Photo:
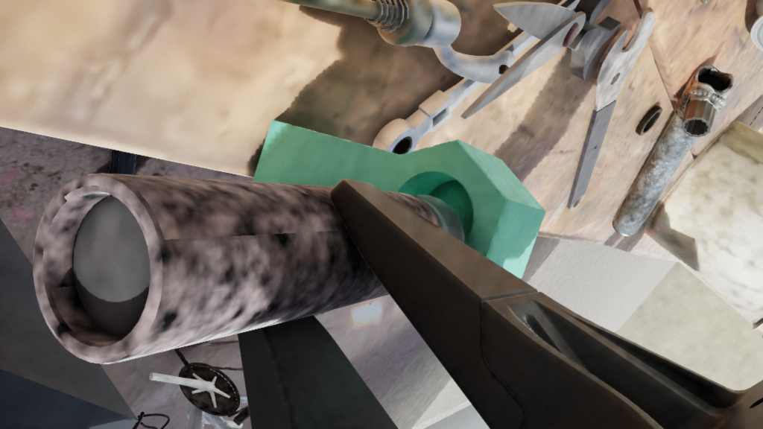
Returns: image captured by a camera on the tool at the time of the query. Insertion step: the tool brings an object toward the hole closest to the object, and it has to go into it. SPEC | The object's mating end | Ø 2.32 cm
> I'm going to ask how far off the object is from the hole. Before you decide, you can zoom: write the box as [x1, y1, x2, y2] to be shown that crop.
[240, 50, 550, 360]
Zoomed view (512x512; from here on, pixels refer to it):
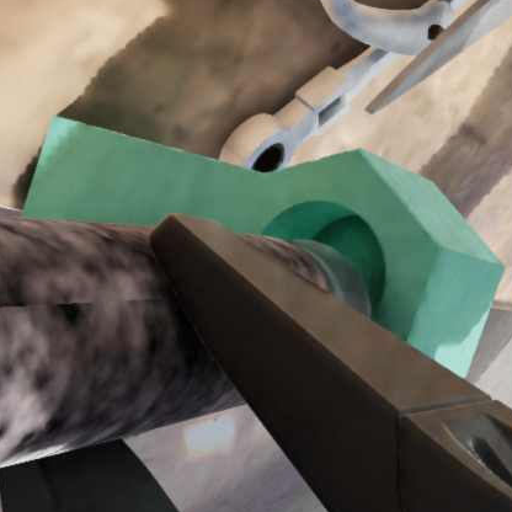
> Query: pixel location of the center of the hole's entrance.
[314, 274]
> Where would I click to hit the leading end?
[304, 311]
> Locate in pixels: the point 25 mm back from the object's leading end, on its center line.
[229, 317]
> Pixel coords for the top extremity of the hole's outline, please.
[325, 199]
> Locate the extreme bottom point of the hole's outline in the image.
[304, 348]
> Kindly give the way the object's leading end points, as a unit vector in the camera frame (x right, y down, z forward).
[0.46, 0.00, 0.89]
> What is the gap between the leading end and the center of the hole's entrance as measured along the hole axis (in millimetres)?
3.6
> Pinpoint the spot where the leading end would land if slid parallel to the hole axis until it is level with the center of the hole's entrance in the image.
[314, 312]
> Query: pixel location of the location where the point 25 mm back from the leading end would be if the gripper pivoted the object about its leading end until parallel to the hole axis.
[226, 303]
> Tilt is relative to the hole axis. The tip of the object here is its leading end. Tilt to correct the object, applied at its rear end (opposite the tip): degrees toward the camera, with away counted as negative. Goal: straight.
-2°
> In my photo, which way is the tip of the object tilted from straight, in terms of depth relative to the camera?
Away from the camera
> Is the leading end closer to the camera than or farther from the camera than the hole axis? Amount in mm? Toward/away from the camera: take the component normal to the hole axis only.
0.9 mm closer
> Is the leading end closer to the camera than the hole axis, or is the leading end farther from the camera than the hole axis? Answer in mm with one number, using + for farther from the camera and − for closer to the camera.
-0.9
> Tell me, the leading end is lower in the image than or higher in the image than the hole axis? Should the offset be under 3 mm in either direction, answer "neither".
lower
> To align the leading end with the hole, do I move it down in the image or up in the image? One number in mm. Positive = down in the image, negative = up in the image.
-6.1
